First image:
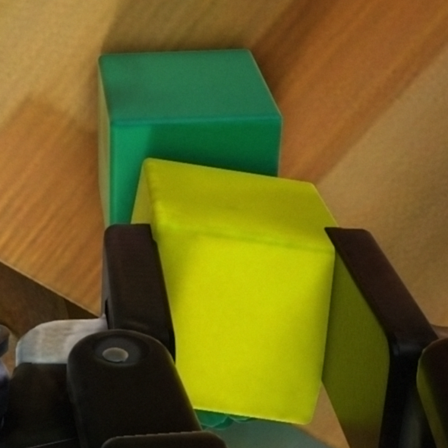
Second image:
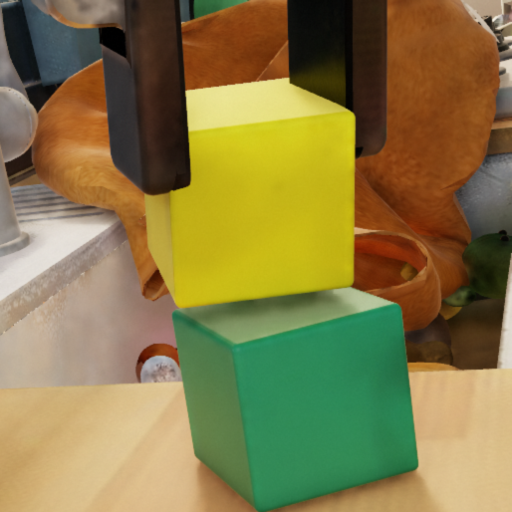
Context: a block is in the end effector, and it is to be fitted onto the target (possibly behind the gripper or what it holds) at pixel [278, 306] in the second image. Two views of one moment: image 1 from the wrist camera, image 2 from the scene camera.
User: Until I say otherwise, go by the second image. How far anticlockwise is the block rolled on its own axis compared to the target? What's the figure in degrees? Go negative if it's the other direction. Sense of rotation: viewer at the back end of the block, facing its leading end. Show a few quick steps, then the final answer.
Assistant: Across its leading end, its midline runs from [161, 278] to [327, 258]
Matched to the target, that would run from [165, 284] to [321, 253]
So it's rolled about 11° clockwise
=> -11
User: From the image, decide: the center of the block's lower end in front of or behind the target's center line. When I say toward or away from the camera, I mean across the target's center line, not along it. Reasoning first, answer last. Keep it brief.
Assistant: The second image: leading end at [244, 268], target at [278, 306]
The first image: leading end at [211, 247], target at [194, 194]
Let g be the gap along the axis, d the offset away from the second image's camera, and s the offset to the right in the second image
s ≈ -4.8 mm
In the second image it looks 7.4 mm out along the axis: 0.96 g + 0.27 d = 7.4
In the first image it looks 0.3 mm across the axis (right is positive): -0.62 d - 0.78 s = 0.3
Solving: g = 6.1 mm, d = 5.6 mm
=> Behind
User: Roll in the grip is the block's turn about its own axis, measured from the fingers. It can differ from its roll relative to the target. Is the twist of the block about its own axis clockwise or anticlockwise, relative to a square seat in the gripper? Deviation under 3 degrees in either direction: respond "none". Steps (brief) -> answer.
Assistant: Across its leading end, its midline runs from [161, 278] to [327, 258]
Square in the fingers, that would run from [163, 282] to [323, 254]
So it's rolled about 8° clockwise
=> Clockwise
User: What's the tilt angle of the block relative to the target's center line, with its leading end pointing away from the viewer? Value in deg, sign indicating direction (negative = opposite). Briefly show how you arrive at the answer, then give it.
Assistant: Leading end at [244, 268]
20 mm back along its center line: [240, 157]
If it were straight, that would be at [227, 155]
The difference has a component of 2.4 px toward the viewer
At about 0.85 px/mm, that's 2.4 / 0.85 = 2.8 mm
Its back end leans asin(2.8 / 20) = 8° that way, so its leading end points away from the viewer
=> 8
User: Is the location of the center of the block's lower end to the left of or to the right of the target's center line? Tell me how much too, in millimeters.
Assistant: 4.8 mm left
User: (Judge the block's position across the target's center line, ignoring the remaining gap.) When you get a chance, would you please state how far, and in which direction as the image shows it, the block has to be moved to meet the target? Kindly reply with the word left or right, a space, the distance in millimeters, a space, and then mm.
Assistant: right 4.8 mm
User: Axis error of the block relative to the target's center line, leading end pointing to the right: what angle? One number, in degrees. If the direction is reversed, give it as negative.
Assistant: -6
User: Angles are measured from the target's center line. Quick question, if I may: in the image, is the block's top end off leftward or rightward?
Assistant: It is off 6° rightward.
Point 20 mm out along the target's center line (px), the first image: [213, 259]
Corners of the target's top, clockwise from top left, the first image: [111, 123], [283, 116], [271, 260], [111, 266]
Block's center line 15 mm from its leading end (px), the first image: [223, 286]
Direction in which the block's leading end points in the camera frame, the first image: [0.01, -0.31, 0.95]
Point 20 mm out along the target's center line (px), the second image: [262, 191]
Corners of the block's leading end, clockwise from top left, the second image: [147, 250], [303, 231], [355, 289], [176, 311]
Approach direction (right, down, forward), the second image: [0.19, 0.95, 0.24]
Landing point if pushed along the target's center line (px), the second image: [249, 301]
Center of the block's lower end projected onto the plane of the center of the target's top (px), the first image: [206, 228]
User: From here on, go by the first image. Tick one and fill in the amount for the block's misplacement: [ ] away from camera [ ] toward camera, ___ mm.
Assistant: Away from camera, 7.5 mm
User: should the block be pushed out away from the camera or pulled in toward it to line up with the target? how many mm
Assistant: pulled in toward the camera, 7.5 mm
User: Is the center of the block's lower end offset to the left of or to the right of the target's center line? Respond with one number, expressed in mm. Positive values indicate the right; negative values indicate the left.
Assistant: 0.2
